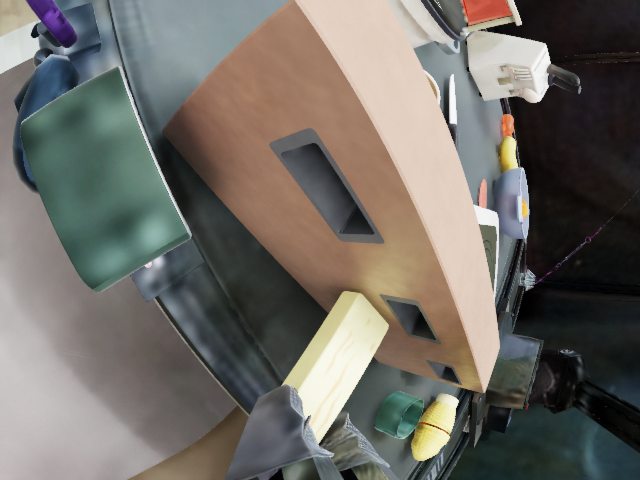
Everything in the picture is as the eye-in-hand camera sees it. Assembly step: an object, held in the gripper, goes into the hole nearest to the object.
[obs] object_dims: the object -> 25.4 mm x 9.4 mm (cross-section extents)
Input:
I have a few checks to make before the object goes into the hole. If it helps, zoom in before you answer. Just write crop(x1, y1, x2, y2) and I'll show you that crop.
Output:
crop(280, 230, 500, 450)
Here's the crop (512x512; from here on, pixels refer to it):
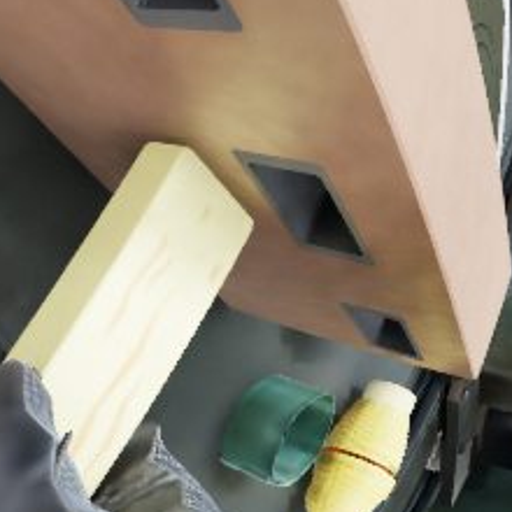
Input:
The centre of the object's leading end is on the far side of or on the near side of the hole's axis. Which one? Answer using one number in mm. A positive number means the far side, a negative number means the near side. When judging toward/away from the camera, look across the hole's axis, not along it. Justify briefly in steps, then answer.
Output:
Leading end at [205, 181], hole at [309, 213]
Gap along the axis ≈ 1.5 mm
Pushed straight in, it lands at [209, 174]
Its miss has a component of 7.9 px to the far side
Scale that way ≈ 2.02 px/mm
Offset = 7.9 / 2.02 = 3.9 mm
Answer: 3.9
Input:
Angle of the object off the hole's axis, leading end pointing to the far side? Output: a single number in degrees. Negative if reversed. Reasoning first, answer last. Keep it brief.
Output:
If it were straight, the object would be seen about 71° from end-on
It's seen about 71° from end-on
Its back end leans 71 - 71 = 0°
Answer: 0
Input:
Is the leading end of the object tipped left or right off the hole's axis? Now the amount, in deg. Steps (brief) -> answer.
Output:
Leading end at [205, 181]
30 mm back along its center line: [116, 329]
If it were straight, that would be at [121, 331]
The difference has a component of 5.6 px left
At about 6.06 px/mm, that's 5.6 / 6.06 = 0.9 mm
Its back end leans asin(0.9 / 30) = 2° that way, so its leading end points right
Answer: 2 degrees right
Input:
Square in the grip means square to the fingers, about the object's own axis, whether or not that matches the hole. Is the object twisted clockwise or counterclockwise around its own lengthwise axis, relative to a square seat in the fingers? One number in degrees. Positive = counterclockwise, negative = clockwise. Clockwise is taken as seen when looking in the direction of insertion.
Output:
8
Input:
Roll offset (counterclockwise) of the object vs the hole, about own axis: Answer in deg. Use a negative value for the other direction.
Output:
6
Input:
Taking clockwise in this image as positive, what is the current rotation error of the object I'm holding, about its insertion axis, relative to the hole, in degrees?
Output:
-6°
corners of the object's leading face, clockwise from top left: [148, 137], [188, 142], [257, 222], [219, 213]
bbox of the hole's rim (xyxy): [245, 161, 364, 257]
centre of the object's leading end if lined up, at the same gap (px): [306, 220]
